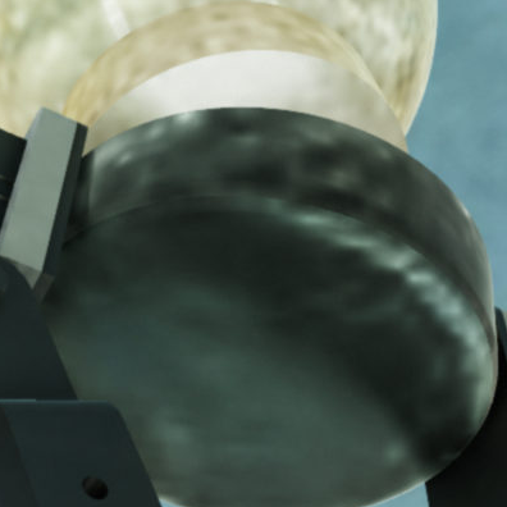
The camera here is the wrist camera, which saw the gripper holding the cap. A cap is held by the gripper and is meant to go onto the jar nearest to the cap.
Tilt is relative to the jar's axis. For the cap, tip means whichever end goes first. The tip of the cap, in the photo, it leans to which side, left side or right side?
right
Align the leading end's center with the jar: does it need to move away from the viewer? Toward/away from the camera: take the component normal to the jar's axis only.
No
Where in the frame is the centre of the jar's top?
(237, 199)
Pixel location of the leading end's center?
(258, 285)
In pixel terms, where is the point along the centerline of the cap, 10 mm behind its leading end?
(252, 339)
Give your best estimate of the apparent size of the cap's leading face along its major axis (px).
460
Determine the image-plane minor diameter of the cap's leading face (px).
324
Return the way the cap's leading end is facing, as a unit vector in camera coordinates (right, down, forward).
[0.09, -0.60, 0.79]
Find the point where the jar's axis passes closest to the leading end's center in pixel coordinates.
(262, 281)
